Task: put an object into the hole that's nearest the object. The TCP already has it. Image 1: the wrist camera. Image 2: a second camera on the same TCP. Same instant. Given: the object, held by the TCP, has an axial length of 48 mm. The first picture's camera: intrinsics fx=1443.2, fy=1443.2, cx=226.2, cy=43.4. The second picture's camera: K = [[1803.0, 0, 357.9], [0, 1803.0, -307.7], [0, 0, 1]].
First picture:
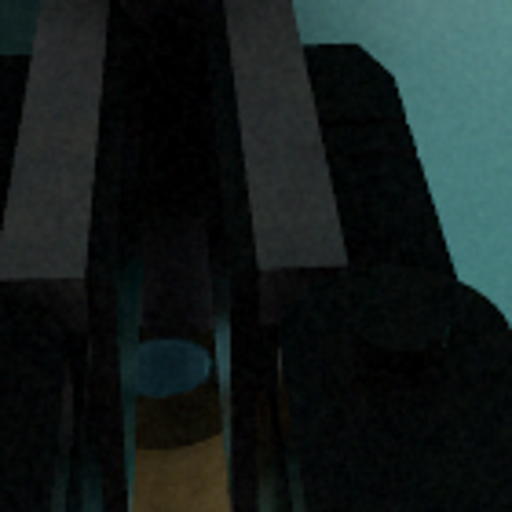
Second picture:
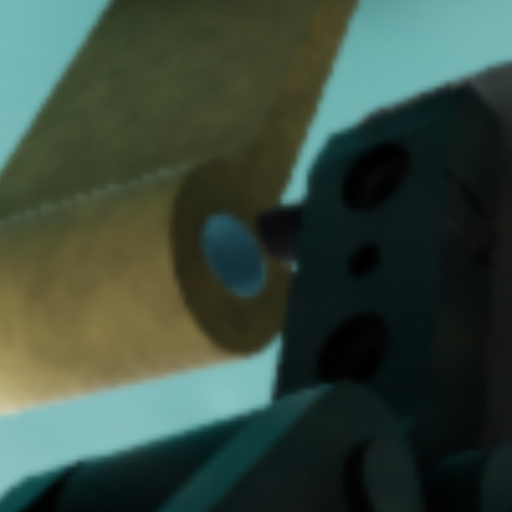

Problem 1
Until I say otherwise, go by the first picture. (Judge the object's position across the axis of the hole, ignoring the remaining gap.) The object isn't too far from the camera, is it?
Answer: Yes, it is.
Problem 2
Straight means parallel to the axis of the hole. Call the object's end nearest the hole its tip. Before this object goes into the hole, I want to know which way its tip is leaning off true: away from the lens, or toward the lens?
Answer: Away from the lens
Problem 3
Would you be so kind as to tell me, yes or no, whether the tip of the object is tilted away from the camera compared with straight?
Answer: Yes
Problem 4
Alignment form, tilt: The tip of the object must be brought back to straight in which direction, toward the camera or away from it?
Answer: The tip must be brought back 3° toward the camera.
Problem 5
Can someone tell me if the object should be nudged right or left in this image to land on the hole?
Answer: It should be nudged left.
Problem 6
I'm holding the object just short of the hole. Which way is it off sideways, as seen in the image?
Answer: Right.
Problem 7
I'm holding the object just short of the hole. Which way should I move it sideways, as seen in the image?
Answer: Left.
